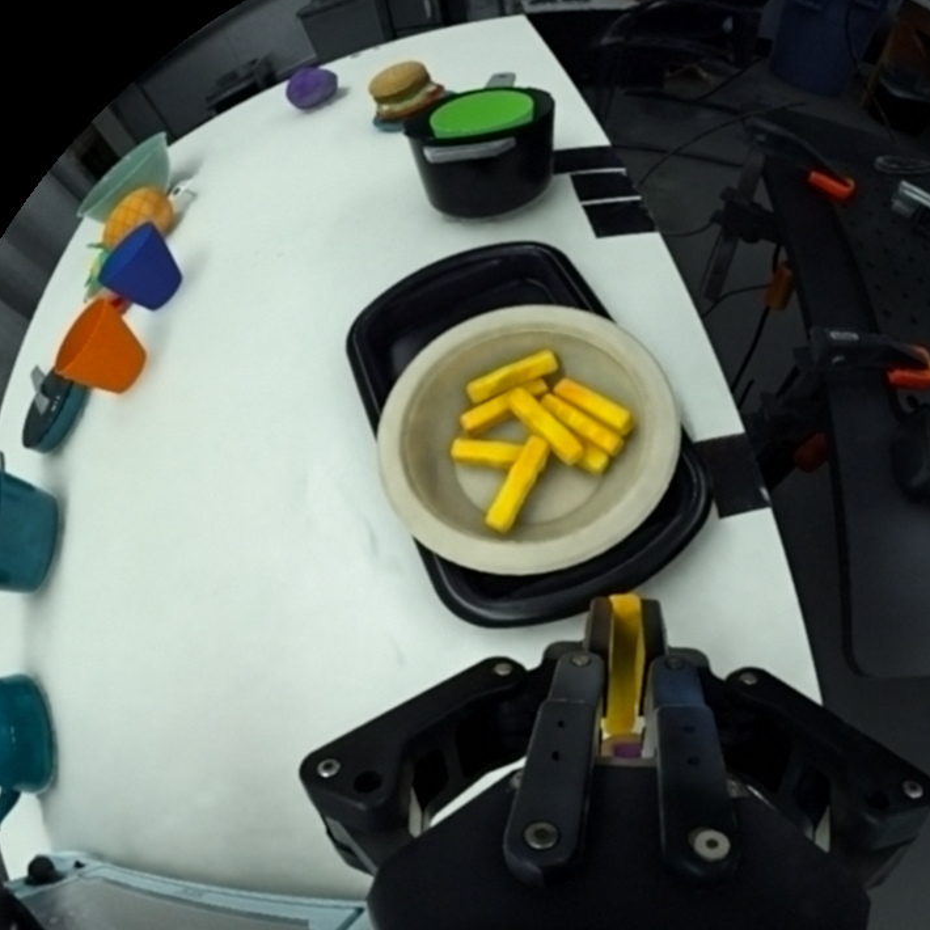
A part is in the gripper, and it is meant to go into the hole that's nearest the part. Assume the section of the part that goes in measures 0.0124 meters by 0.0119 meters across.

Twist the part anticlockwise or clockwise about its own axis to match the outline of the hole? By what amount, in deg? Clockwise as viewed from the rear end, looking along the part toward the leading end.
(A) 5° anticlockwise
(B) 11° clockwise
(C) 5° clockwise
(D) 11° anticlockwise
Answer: B

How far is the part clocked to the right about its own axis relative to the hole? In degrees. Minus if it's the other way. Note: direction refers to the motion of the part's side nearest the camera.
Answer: 11

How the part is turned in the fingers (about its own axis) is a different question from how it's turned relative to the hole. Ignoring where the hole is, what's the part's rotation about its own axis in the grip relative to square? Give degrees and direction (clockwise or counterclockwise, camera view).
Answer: 14° counterclockwise

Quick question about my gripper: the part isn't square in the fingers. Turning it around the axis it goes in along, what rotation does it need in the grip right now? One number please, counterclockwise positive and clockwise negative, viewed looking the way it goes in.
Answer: -14°

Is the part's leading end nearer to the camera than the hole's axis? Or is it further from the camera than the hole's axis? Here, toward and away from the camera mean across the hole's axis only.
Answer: Nearer

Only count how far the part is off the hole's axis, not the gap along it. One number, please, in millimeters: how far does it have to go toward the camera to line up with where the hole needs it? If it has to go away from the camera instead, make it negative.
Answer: -5 mm

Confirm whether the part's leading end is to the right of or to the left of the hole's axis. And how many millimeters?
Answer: Left, 7 mm

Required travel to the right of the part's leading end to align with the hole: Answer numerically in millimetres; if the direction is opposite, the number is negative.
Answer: 7

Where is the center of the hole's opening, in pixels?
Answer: (631, 756)

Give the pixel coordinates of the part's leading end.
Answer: (616, 727)

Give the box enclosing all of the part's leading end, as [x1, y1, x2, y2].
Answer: [599, 716, 633, 738]

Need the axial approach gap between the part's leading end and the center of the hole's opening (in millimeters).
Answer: 19 mm

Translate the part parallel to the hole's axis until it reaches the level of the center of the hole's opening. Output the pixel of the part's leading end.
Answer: (612, 762)
